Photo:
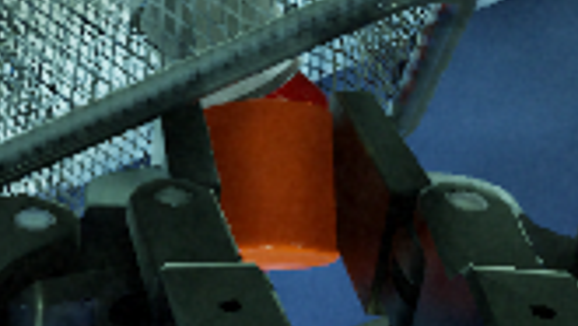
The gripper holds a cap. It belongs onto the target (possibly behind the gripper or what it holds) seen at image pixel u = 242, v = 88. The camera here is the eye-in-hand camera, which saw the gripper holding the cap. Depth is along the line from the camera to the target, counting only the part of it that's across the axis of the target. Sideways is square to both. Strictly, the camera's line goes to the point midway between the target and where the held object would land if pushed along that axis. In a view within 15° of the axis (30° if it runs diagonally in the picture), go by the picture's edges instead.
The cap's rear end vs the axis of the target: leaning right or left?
Left
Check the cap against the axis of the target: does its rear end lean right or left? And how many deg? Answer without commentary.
Left, 22°
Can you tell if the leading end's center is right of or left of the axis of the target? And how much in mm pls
0 mm
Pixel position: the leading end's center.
x=255, y=121
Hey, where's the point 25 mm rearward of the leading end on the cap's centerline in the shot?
x=259, y=260
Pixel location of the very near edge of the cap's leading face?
x=246, y=99
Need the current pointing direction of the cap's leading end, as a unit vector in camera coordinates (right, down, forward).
[0.02, -0.98, 0.21]
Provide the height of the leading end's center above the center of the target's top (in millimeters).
6 mm
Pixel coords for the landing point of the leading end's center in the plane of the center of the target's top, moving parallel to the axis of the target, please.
x=242, y=92
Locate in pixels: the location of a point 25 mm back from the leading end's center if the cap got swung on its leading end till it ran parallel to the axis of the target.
x=315, y=248
